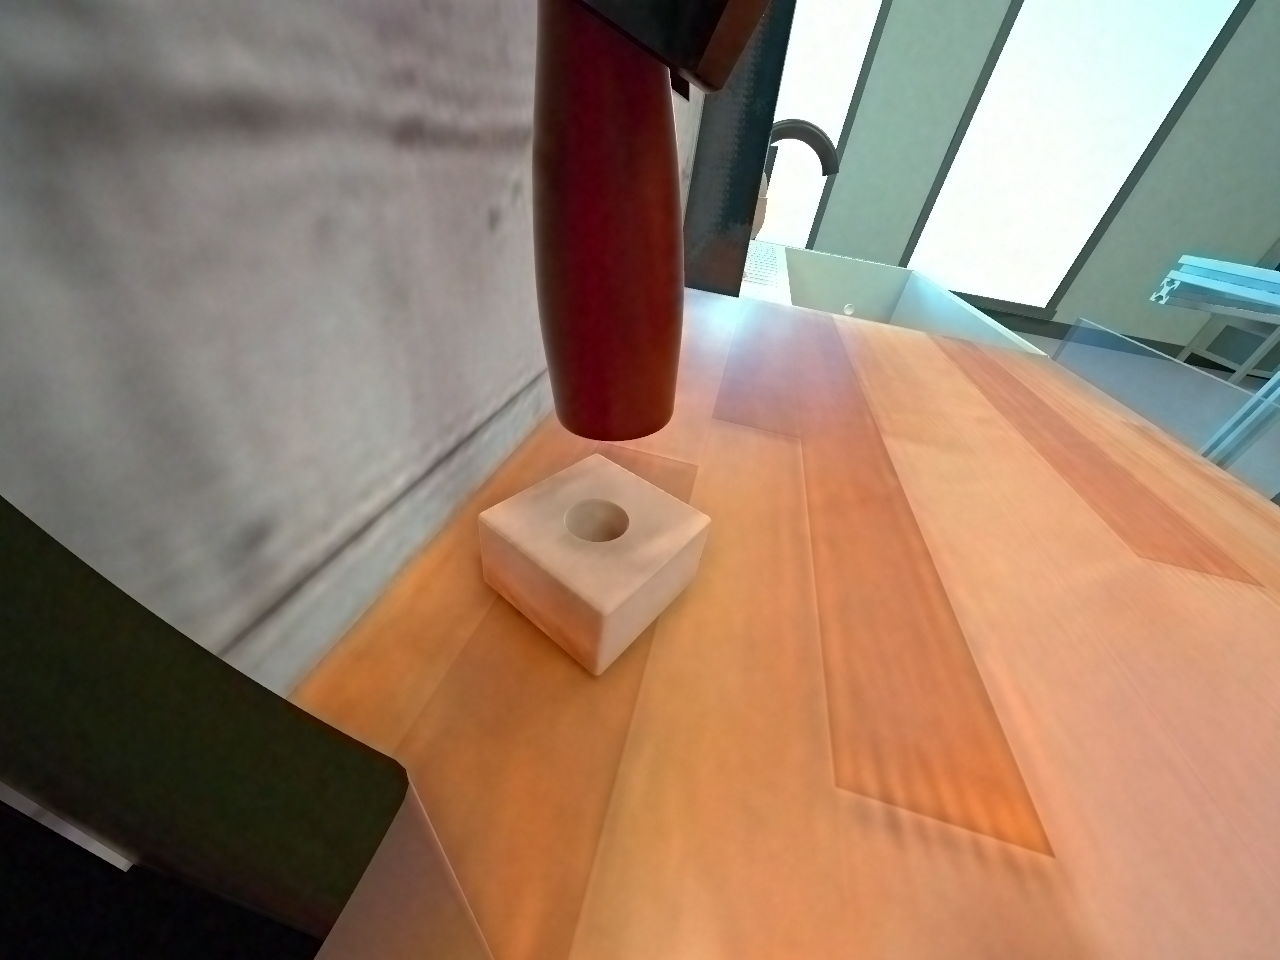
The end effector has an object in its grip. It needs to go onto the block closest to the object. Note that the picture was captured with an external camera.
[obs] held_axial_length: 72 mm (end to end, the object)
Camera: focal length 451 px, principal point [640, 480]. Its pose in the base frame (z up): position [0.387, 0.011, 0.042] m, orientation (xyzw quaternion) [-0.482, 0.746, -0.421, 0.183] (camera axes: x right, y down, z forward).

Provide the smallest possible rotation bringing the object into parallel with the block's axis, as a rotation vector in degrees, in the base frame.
[7, -3, 0]

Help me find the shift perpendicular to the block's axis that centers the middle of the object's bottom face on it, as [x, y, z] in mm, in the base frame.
[0.6, 0.3, 0.0]

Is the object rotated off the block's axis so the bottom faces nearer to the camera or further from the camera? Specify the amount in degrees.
1° further

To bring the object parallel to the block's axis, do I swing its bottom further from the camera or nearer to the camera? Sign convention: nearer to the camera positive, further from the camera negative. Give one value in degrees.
+1

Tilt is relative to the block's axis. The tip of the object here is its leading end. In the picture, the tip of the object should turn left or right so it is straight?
left

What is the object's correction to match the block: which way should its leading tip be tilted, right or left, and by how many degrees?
Left, 8 degrees

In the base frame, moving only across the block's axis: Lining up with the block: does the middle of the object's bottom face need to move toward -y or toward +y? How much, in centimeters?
0.03 cm +y
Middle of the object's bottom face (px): [615, 412]
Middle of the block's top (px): [600, 515]
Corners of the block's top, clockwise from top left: [474, 513], [596, 450], [714, 517], [605, 615]
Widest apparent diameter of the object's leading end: 117 px
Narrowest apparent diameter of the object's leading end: 56 px
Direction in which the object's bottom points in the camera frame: [0.00, 0.80, 0.60]
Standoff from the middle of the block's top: 2.05 cm
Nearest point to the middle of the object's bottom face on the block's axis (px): [611, 411]
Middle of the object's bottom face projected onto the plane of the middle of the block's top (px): [603, 517]
